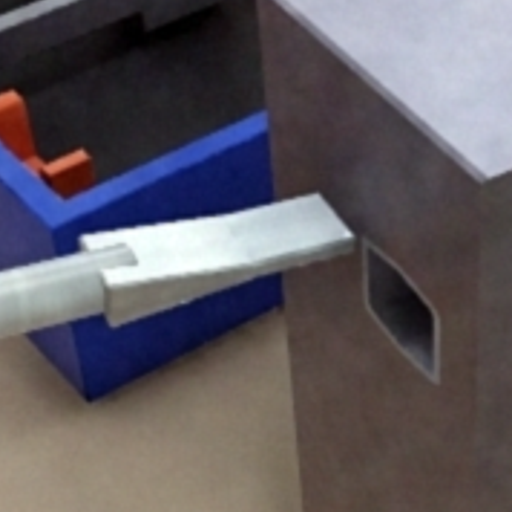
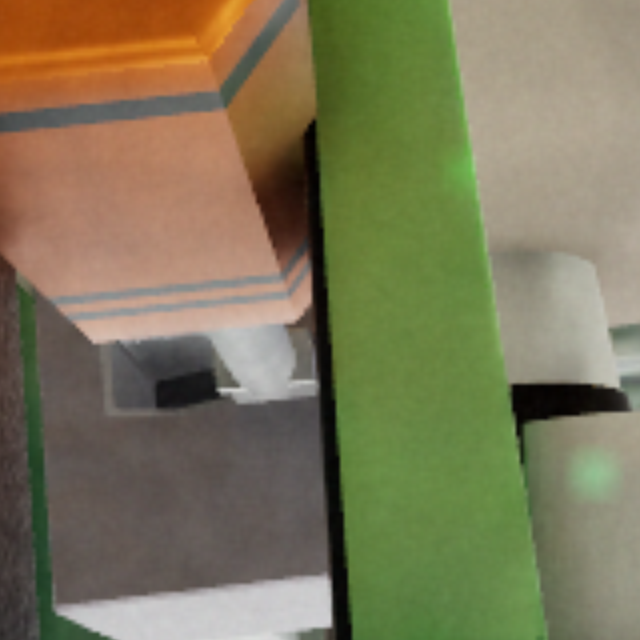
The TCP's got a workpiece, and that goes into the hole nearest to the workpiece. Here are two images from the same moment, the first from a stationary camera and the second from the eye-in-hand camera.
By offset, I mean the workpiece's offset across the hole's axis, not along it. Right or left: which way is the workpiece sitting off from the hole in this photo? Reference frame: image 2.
right

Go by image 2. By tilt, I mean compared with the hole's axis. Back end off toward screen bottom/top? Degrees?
Toward screen bottom, 5°

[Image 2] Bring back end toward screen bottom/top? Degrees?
Toward screen top, 5°

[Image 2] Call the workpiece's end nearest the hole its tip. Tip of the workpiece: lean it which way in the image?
Right

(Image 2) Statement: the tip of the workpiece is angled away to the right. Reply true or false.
false

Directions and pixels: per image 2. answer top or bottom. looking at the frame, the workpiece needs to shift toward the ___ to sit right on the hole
top

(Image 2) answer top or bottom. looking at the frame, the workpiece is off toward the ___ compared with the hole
bottom
